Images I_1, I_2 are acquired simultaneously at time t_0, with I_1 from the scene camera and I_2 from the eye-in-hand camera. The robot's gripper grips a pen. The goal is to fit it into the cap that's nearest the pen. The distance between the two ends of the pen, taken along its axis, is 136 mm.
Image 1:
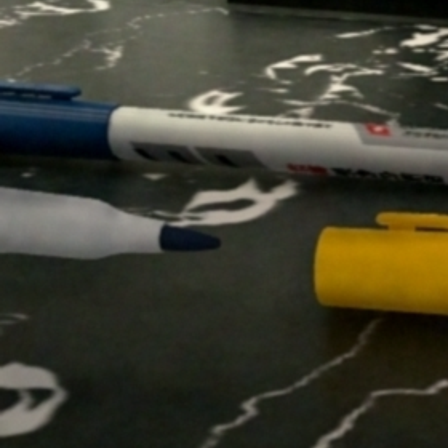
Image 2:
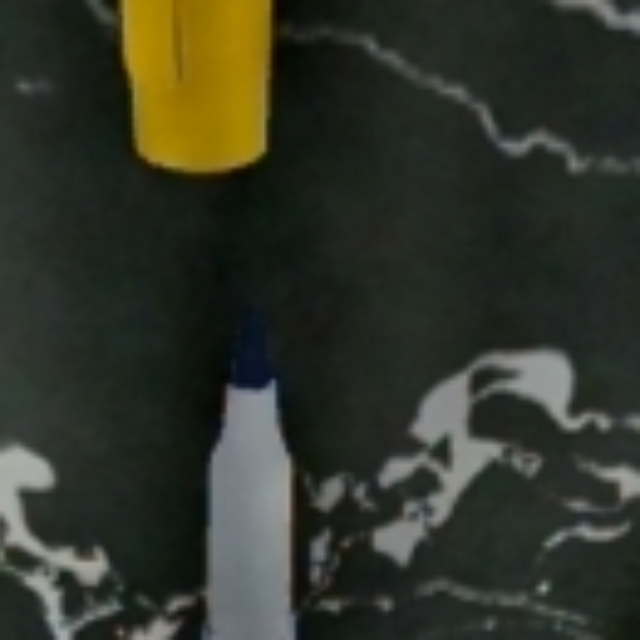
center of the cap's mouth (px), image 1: [324, 266]
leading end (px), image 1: [221, 243]
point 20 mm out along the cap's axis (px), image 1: [180, 257]
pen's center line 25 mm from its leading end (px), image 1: [30, 222]
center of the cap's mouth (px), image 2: [201, 145]
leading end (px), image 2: [252, 305]
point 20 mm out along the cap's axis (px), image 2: [205, 356]
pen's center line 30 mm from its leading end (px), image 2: [249, 572]
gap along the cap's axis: 12.3 mm
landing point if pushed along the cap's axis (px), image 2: [254, 167]
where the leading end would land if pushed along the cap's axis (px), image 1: [314, 249]
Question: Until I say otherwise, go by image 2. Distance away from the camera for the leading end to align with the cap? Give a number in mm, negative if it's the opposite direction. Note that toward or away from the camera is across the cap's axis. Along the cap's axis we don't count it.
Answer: 4.5
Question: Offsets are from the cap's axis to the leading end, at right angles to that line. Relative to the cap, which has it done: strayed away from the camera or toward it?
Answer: toward
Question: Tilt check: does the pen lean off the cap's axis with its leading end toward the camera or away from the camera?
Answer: away
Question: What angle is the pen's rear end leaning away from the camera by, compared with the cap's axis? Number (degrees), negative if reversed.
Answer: -3
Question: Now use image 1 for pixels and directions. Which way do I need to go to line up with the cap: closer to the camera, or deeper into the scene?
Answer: Deeper into the scene.
